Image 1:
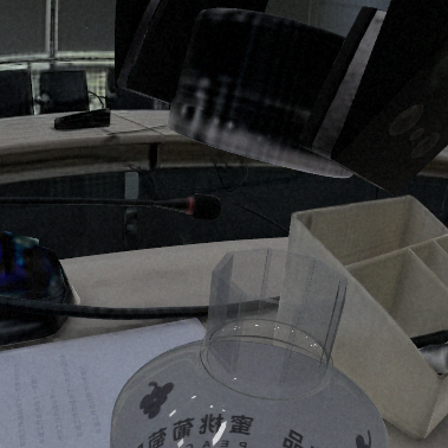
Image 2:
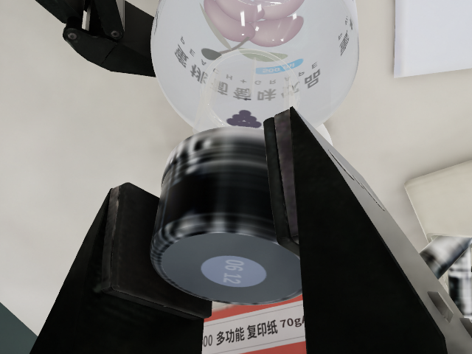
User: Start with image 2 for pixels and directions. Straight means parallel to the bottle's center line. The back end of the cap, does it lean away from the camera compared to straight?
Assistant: Yes

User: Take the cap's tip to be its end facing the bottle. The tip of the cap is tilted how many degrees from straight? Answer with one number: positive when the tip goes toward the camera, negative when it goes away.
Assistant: +8°

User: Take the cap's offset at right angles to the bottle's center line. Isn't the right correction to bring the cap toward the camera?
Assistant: No
